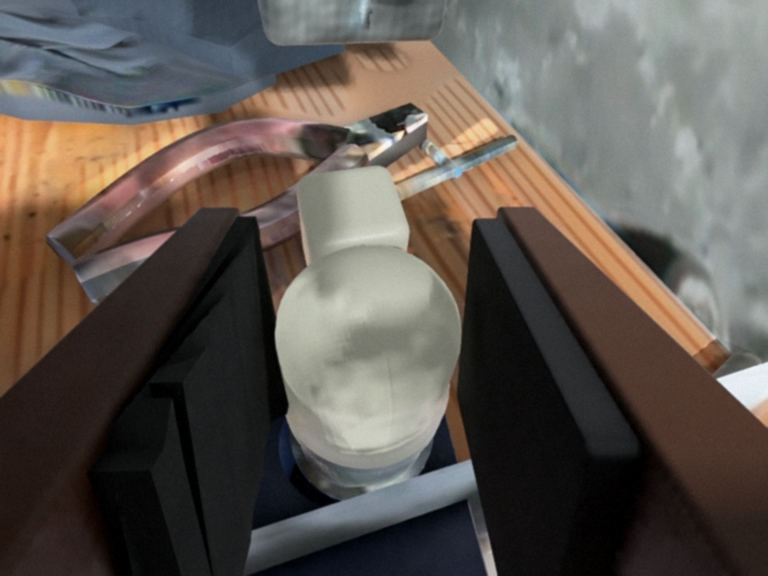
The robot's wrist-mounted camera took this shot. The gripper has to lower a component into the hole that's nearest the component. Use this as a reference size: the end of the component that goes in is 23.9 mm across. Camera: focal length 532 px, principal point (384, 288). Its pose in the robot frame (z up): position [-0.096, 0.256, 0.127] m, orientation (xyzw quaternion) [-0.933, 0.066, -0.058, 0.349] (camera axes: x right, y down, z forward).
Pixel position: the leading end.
(362, 428)
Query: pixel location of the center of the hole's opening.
(349, 439)
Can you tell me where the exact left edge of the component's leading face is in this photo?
(290, 426)
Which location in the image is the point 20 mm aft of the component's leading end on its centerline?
(365, 383)
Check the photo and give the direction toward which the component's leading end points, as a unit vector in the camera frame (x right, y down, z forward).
[-0.06, 0.53, 0.84]
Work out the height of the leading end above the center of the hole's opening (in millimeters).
8
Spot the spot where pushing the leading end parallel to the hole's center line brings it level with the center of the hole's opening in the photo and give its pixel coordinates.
(360, 447)
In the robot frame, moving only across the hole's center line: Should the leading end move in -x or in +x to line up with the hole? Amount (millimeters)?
2 mm -x
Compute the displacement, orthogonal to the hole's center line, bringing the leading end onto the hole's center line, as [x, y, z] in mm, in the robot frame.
[-1.8, 1.9, 0.0]
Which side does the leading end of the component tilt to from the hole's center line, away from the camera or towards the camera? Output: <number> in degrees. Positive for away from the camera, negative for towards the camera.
+9
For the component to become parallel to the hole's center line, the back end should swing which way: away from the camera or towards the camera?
away
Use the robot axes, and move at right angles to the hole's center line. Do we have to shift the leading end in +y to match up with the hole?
yes
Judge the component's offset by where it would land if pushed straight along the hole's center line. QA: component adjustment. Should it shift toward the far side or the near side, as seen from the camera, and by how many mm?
Far side, 2 mm
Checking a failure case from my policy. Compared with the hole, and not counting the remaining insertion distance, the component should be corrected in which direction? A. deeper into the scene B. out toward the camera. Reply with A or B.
A
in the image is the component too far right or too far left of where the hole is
too far right
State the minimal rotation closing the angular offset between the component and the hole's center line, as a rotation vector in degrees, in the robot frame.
[-9, 2, 0]
